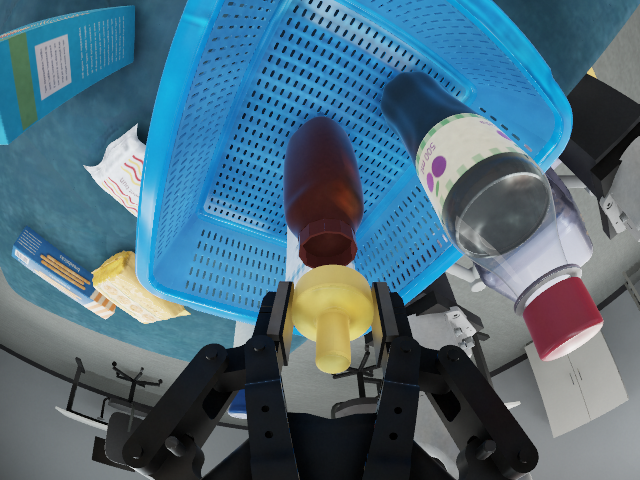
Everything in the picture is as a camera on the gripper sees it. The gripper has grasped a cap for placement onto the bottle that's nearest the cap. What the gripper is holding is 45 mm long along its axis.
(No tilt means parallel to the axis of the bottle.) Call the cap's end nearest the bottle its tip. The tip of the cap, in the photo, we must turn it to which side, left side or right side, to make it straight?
left
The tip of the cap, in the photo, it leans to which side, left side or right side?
right
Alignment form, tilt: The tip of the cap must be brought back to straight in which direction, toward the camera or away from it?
The tip must be brought back 16° toward the camera.
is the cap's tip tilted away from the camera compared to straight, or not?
yes
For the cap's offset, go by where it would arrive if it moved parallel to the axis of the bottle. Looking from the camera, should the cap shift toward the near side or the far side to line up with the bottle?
Near side
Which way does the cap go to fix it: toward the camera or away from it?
Toward the camera, 1.7 mm.
